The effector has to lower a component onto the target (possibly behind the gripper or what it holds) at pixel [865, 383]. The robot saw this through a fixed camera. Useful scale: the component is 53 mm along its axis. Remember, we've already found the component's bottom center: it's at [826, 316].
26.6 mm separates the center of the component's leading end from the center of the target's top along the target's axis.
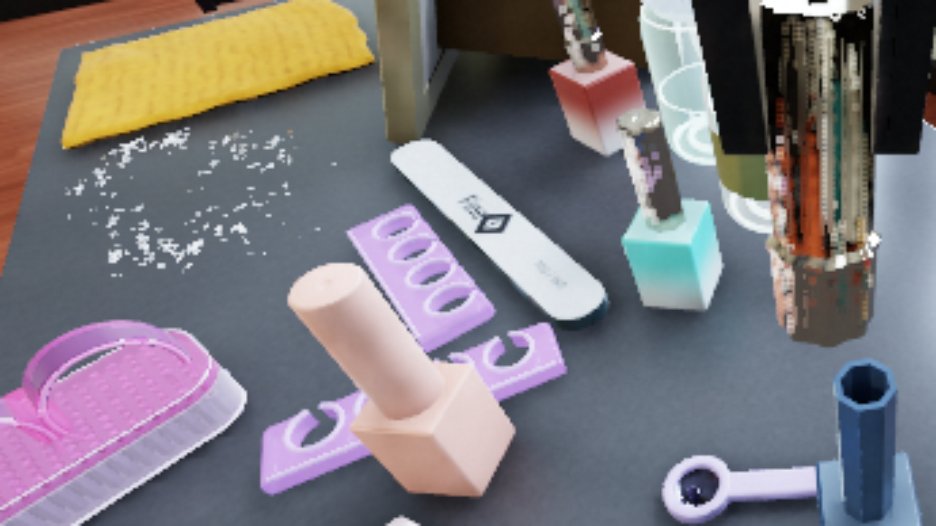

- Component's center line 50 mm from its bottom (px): [817, 26]
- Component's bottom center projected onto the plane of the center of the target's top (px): [833, 404]

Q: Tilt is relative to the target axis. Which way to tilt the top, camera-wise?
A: Toward the camera.

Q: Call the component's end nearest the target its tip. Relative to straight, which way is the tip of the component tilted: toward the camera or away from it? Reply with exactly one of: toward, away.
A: toward

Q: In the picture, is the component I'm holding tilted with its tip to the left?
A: Yes

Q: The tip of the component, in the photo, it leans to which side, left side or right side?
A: left

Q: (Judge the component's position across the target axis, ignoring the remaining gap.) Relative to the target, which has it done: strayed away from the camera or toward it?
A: toward

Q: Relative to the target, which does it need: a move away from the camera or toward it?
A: away
